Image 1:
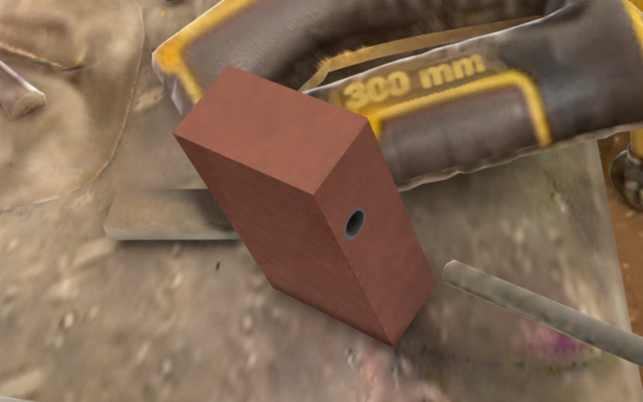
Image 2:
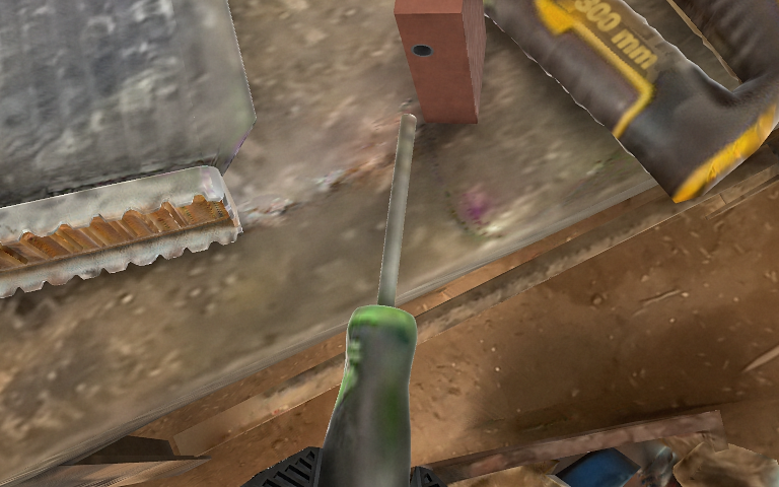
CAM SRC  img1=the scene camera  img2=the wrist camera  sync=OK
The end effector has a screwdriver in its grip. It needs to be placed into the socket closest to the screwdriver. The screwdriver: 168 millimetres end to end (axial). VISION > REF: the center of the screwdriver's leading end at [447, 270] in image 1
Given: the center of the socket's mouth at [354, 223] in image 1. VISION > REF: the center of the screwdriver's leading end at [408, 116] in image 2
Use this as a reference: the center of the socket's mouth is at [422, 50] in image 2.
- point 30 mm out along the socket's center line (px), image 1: [462, 271]
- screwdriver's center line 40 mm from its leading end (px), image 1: [611, 343]
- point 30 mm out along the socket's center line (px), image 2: [412, 125]
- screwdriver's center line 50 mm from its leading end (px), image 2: [388, 252]
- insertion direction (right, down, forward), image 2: [0.13, -0.94, 0.31]
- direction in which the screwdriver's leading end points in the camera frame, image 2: [0.14, -0.94, 0.32]
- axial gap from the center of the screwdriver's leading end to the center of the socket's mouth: 27 mm
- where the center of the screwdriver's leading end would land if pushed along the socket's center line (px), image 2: [418, 49]
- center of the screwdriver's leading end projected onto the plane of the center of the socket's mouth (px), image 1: [350, 227]
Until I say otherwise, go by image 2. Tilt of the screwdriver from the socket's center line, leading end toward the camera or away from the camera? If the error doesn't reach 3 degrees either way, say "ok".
ok
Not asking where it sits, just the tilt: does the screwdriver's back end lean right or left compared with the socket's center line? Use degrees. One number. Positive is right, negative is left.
-0.7
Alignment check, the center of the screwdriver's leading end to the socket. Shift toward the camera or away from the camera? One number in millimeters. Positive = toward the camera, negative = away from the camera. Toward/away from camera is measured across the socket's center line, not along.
0
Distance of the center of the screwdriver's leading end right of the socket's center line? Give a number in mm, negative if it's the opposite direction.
-2
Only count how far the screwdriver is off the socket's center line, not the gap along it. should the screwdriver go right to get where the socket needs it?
yes
